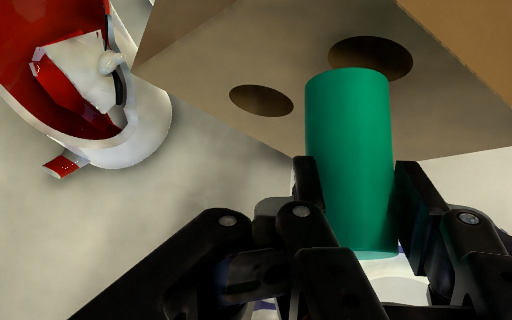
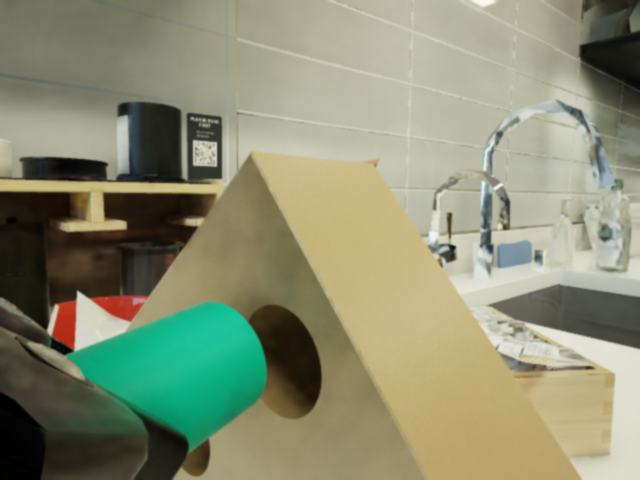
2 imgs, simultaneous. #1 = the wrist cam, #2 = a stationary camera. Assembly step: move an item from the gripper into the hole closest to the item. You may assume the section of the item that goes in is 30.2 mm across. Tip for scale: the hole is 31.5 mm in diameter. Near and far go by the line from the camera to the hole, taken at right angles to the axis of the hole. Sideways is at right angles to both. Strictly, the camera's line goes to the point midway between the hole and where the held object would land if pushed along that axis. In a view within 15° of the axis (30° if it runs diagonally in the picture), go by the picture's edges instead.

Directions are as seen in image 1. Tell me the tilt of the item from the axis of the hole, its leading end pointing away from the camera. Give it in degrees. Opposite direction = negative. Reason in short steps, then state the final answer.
If it were straight, the item would be seen about 60° from end-on
It's seen about 65° from end-on
Its rear end leans 65 - 60 = 5° away from the camera, so its leading end points toward the camera
=> -5
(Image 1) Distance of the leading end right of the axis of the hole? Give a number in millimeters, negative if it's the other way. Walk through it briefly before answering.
Leading end at [345, 85], hole at [369, 61]
Gap along the axis ≈ 13.6 mm
Pushed straight in, it lands at [351, 54]
Its miss has a component of 19.1 px left
Scale that way ≈ 2.7 px/mm
Offset = 19.1 / 2.7 = 7.1 mm
=> -7.1
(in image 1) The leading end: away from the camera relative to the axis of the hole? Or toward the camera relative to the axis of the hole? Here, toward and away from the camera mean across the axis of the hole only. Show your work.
Image 1: leading end at [345, 85], hole at [369, 61]
Image 2: leading end at [222, 355], hole at [278, 361]
Let g be the gap along the axis, d the offset away from image 1's camera, and s the offset to the right in image 1
s ≈ -7.1 mm
In image 1 it looks 9.6 mm out along the axis: 0.84 g + 0.55 d + 0.01 s = 9.6
In image 2 it looks -6.5 mm across the axis (down is positive): 0.83 d + 0.56 s = -6.5
Solving: g = 13.5 mm, d = -3.0 mm
=> Toward
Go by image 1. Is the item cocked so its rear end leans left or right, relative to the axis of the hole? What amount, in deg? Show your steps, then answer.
Leading end at [345, 85]
50 mm back along its center line: [351, 222]
If it were straight, that would be at [322, 216]
The difference has a component of 29.4 px right
At about 3.06 px/mm, that's 29.4 / 3.06 = 9.6 mm
Its rear end leans asin(9.6 / 50) = 11° that way, so its leading end points left
=> Right, 11 degrees
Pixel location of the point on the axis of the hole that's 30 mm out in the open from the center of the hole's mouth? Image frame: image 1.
[358, 132]
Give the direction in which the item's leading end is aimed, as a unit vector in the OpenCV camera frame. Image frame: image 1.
[0.01, -0.96, 0.29]
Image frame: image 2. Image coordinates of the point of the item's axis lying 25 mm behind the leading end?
[138, 403]
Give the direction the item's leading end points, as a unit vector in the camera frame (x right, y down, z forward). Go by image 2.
[0.52, -0.18, 0.84]
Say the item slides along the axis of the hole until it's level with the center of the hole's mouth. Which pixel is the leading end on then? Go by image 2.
[262, 342]
